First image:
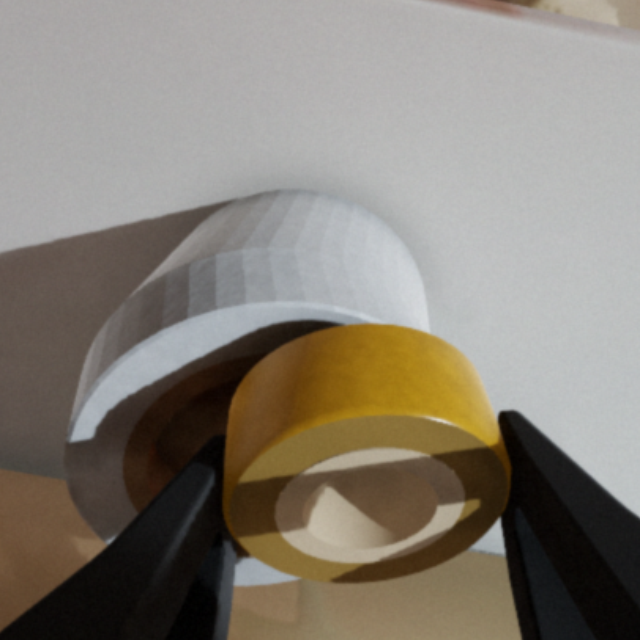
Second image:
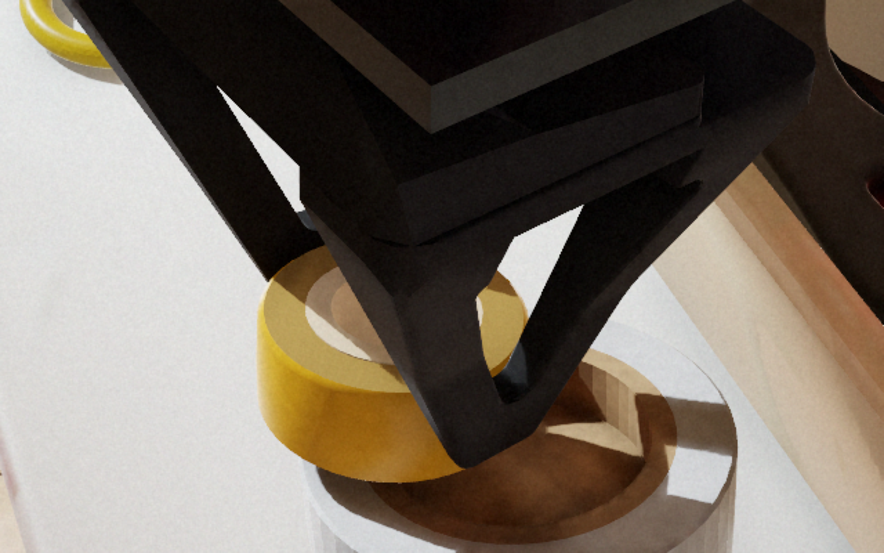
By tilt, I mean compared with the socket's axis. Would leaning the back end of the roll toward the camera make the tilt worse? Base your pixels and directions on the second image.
Yes
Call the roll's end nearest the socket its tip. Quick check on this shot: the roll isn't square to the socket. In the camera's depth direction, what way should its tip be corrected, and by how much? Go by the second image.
Toward the camera, 1.7°
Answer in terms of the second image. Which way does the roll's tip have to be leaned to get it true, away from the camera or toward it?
Toward
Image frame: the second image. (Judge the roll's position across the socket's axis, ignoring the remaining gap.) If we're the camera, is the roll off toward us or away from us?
away from us
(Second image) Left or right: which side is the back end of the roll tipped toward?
Right
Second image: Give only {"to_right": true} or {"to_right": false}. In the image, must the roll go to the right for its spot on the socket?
{"to_right": true}
